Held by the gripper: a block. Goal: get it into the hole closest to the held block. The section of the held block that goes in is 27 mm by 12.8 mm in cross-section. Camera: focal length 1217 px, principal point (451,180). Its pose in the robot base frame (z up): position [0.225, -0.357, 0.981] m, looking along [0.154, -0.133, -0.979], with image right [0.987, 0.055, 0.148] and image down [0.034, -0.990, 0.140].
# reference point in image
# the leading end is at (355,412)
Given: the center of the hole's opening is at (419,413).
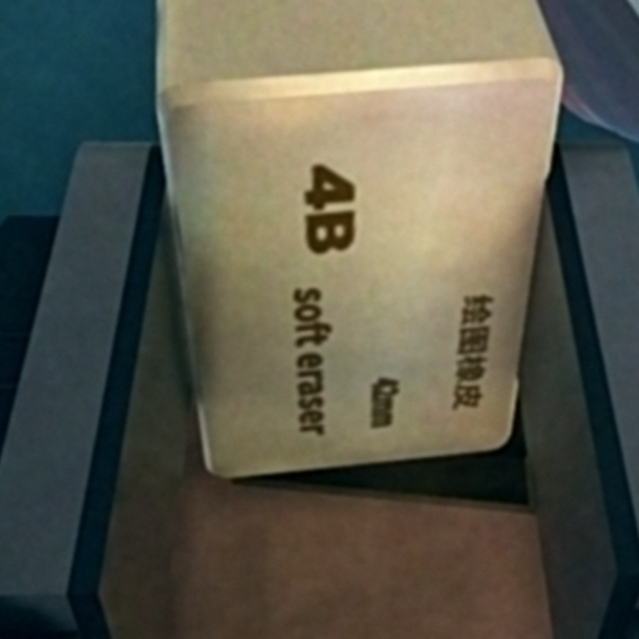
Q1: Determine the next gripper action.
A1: Tilt the block's rear end 10° right and 4° farther from the camera, pivoting on its leading end. Turn it 8° clockwise, as seen from its rear end. Shift the block 5.8 mm right and 5.7 mm farther from the camera. Then push it straight in.

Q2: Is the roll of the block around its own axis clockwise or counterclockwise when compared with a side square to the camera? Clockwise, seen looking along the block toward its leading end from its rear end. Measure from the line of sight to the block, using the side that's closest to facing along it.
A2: Counterclockwise

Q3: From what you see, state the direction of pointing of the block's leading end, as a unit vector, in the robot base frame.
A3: [0.09, -0.82, -0.57]

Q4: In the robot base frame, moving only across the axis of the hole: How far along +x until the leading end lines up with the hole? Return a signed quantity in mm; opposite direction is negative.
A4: 7.2

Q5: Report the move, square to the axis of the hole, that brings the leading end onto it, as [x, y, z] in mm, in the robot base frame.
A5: [7.2, 1.5, -3.5]

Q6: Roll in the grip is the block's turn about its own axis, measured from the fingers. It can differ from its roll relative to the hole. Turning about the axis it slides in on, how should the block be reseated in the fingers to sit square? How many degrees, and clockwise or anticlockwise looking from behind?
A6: 6 degrees clockwise

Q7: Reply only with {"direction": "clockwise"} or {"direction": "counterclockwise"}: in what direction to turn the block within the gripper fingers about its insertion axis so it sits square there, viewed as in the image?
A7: {"direction": "clockwise"}

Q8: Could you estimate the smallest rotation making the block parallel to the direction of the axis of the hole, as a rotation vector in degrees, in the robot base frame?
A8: [0, 6, -9]
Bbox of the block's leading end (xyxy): [207, 343, 511, 490]
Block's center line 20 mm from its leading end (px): (352,262)
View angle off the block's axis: 36°
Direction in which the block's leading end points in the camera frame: [-0.04, 0.73, 0.68]
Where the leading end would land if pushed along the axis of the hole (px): (347,441)
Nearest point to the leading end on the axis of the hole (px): (428,385)
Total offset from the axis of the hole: 8.1 mm
